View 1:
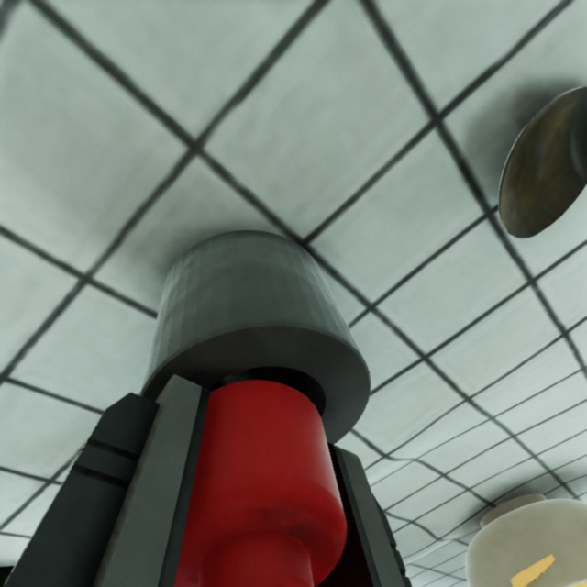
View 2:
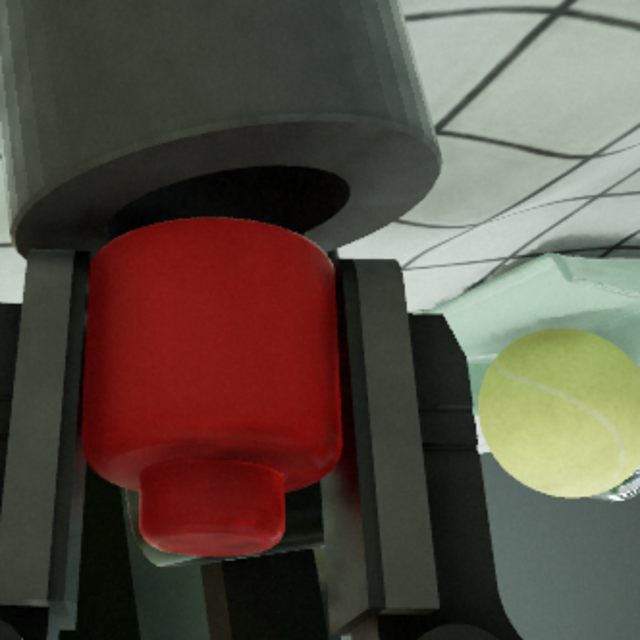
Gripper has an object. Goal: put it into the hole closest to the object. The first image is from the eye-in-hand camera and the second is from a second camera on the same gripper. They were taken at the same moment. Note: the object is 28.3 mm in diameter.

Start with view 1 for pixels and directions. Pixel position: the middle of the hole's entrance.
(261, 413)

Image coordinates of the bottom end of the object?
(253, 436)

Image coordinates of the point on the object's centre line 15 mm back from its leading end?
(254, 506)

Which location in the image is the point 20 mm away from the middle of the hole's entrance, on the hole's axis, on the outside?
(274, 509)

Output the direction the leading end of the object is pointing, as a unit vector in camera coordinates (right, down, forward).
[-0.12, -0.37, 0.92]

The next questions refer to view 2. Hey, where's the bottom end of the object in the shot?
(210, 272)

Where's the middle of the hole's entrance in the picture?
(227, 217)

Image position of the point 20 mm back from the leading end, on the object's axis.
(210, 442)

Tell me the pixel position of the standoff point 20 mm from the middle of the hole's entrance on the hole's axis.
(258, 383)

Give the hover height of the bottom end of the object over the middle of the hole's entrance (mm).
6.7

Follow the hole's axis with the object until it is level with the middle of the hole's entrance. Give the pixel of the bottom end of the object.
(201, 219)

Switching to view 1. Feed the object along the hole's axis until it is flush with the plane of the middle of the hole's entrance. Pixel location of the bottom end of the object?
(250, 408)

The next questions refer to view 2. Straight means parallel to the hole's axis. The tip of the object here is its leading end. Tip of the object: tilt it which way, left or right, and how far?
9° to the left

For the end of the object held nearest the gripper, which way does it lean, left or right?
left

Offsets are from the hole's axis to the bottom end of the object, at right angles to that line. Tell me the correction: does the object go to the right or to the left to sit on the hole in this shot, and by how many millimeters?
To the right, 3.1 millimeters

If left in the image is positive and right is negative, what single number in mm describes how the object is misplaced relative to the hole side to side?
+3.1 mm

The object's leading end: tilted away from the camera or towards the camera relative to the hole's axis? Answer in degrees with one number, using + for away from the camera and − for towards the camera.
10

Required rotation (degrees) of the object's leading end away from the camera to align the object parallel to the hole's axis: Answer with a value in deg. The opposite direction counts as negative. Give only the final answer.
-10

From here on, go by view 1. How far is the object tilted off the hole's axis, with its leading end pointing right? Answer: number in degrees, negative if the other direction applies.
3

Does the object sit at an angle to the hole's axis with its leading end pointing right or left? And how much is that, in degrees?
3° right
